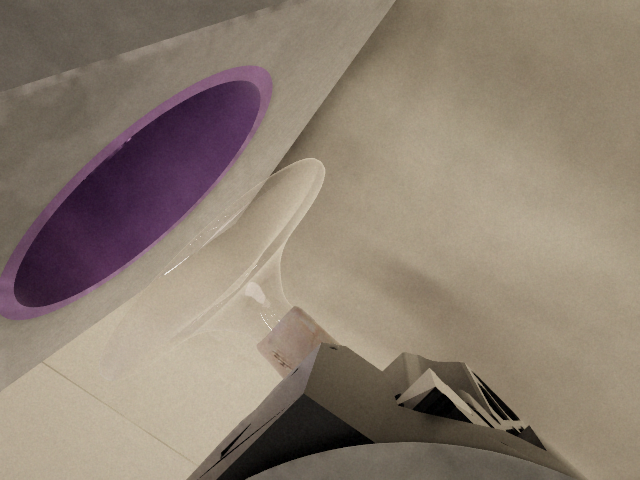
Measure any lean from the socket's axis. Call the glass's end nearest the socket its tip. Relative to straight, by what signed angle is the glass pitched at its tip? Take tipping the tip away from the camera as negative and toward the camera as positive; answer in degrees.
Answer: -4°

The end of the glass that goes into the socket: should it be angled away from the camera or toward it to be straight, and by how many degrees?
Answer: Toward the camera, 4°

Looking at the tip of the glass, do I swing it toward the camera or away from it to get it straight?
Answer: Toward
